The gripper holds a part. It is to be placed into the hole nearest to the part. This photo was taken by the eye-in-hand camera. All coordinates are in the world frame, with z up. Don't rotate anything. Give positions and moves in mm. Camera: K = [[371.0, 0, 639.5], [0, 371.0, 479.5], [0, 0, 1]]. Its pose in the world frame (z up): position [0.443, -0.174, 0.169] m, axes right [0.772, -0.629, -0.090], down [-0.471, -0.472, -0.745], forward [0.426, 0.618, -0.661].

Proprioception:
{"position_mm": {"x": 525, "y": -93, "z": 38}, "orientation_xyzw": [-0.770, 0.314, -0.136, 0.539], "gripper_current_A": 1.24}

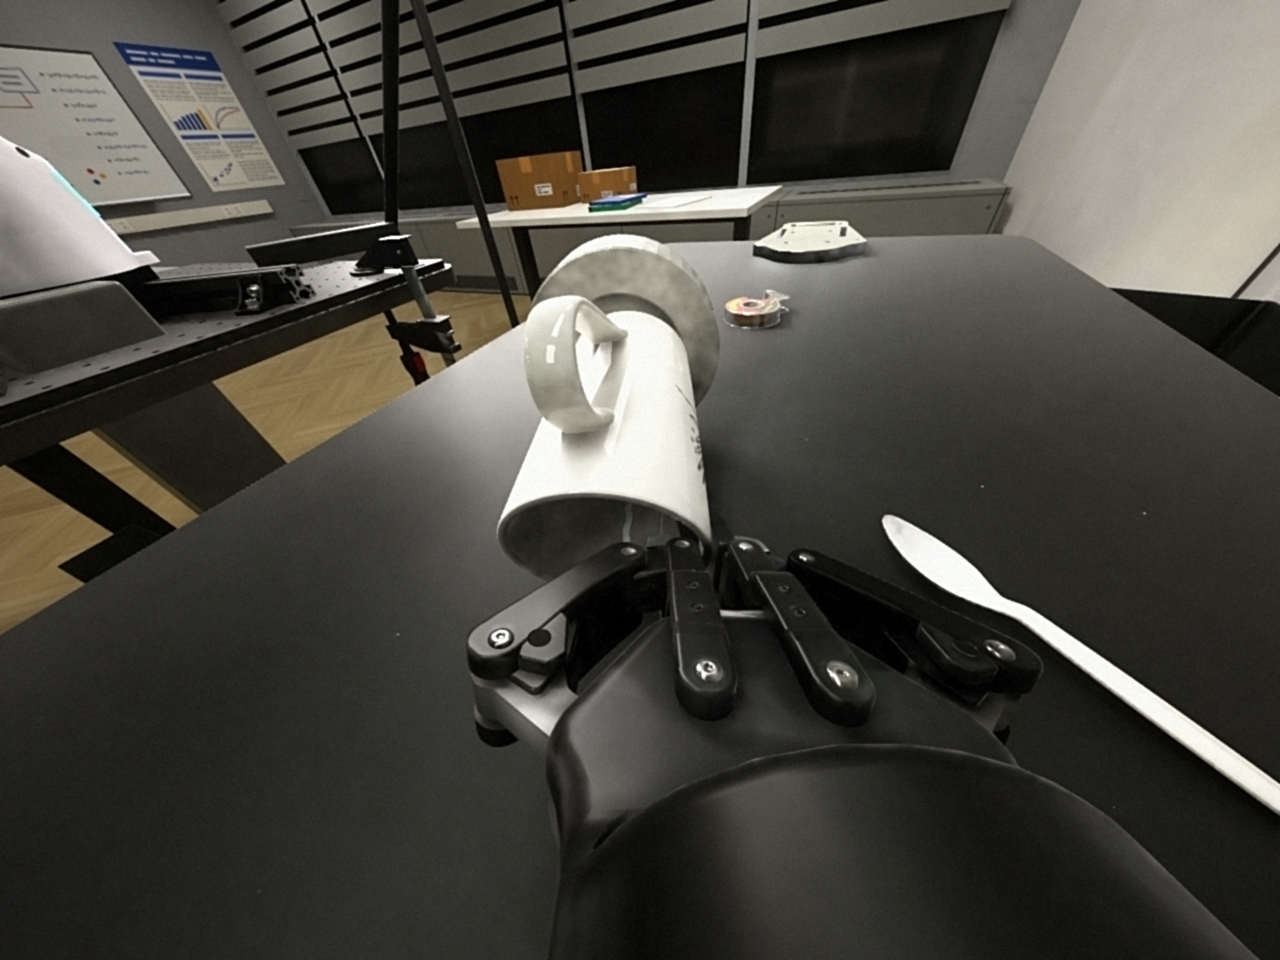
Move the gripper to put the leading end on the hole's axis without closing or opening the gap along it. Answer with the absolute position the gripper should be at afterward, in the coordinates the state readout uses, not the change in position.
{"x": 520, "y": -89, "z": 38}
